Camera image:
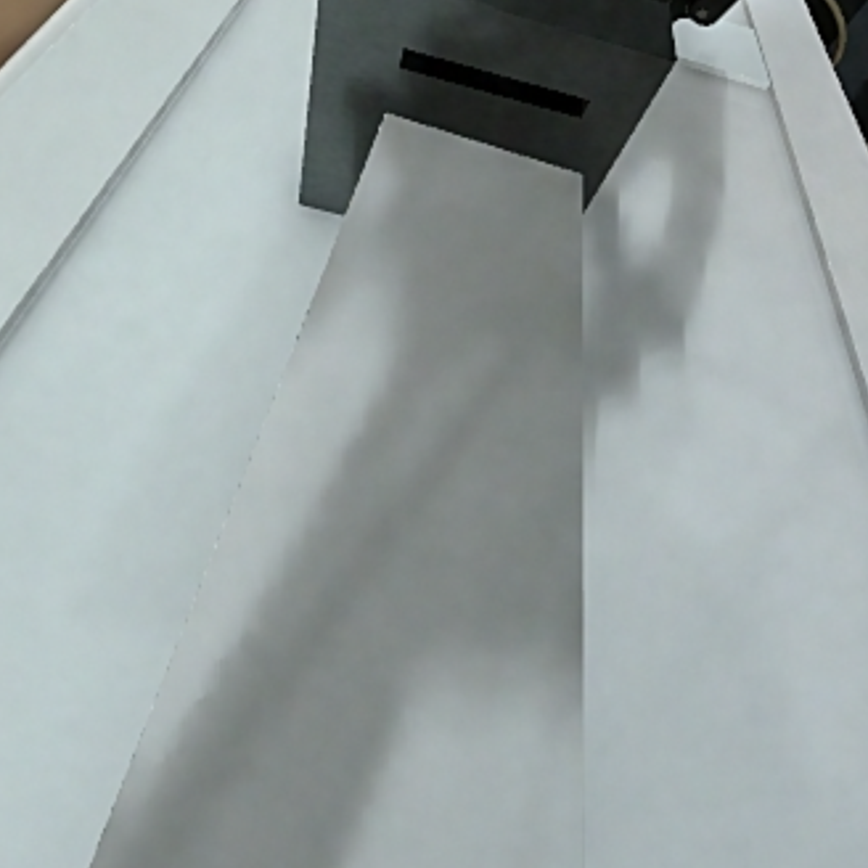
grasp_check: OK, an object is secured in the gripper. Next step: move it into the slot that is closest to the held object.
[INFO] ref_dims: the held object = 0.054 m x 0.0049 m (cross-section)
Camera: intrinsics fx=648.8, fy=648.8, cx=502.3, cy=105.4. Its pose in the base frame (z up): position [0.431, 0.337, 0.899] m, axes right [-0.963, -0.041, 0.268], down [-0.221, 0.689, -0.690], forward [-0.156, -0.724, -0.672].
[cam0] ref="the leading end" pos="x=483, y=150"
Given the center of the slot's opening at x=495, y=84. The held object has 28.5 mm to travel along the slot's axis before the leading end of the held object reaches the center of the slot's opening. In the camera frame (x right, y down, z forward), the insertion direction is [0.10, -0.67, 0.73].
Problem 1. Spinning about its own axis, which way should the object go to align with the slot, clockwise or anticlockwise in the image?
It should go anticlockwise.

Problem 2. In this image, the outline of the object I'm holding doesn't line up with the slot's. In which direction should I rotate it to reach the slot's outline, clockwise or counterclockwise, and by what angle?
Counterclockwise, 2°.

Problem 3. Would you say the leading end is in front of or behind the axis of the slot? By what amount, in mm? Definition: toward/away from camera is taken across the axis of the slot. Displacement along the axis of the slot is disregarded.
in front, 1.5 mm

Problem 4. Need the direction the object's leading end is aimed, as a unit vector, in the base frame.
[-0.08, -0.99, -0.09]

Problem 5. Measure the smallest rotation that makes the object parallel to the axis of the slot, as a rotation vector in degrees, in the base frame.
[-5, 0, 1]

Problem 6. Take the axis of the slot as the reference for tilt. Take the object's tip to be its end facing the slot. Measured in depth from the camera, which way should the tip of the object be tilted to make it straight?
Toward the camera

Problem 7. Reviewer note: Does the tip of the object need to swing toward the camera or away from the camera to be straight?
The tip needs to swing 5° toward the camera.

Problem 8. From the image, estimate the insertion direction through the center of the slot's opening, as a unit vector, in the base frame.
[-0.06, -1.00, 0.00]

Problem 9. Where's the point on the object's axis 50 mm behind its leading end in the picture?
x=453, y=313

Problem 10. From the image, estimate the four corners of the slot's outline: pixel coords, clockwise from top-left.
x=403, y=47, x=590, y=100, x=581, y=118, x=399, y=67

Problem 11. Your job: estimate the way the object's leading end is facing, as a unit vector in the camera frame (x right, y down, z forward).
[0.10, -0.60, 0.79]

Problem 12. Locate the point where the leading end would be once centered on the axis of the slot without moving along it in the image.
x=483, y=154

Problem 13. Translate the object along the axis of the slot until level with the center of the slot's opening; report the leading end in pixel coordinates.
x=495, y=80
